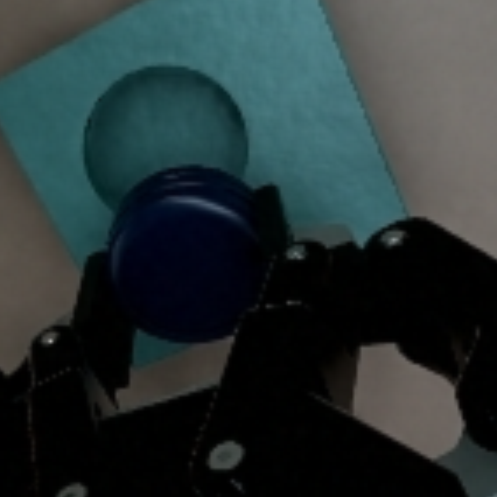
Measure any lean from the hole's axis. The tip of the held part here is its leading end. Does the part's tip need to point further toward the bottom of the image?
Yes
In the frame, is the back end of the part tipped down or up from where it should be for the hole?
down
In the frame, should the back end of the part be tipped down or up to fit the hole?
up
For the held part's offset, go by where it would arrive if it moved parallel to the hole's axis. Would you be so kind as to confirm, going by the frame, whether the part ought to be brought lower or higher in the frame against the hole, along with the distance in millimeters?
Higher, 23 mm
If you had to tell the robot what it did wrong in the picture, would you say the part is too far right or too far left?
I'd say it's too far right.
